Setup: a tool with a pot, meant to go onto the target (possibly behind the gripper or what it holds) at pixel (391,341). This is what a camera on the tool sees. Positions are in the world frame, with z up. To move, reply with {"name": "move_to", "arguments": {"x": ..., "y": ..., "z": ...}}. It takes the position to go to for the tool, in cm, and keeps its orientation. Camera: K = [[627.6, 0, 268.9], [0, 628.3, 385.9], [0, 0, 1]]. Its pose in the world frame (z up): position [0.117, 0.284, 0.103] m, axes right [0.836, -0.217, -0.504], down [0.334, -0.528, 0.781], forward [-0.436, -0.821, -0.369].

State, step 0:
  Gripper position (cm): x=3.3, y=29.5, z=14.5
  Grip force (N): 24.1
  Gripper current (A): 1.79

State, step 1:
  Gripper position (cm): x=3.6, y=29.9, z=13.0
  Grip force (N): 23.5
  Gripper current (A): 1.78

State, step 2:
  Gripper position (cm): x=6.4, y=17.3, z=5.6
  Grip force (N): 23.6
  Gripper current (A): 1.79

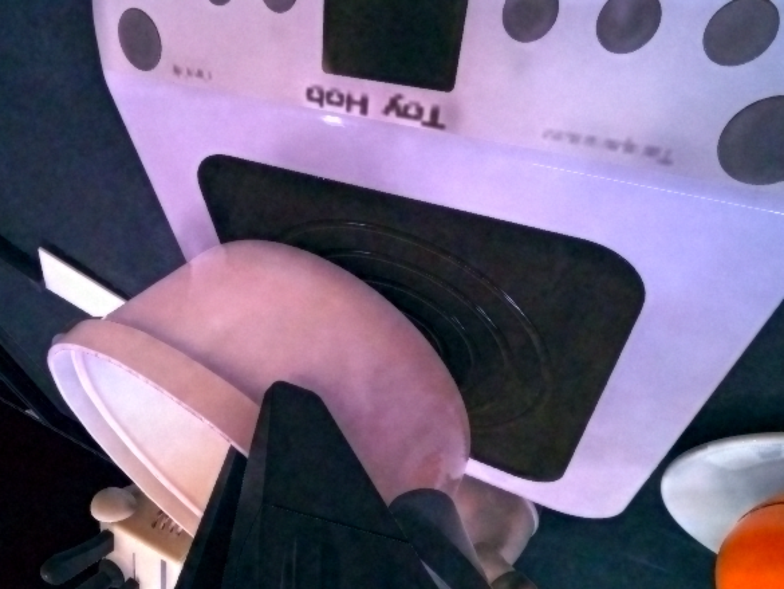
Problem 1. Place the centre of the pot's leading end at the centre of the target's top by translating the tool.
{"name": "move_to", "arguments": {"x": 8.0, "y": 18.0, "z": 4.5}}

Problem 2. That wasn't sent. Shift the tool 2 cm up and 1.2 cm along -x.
{"name": "move_to", "arguments": {"x": 5.2, "y": 17.3, "z": 7.6}}
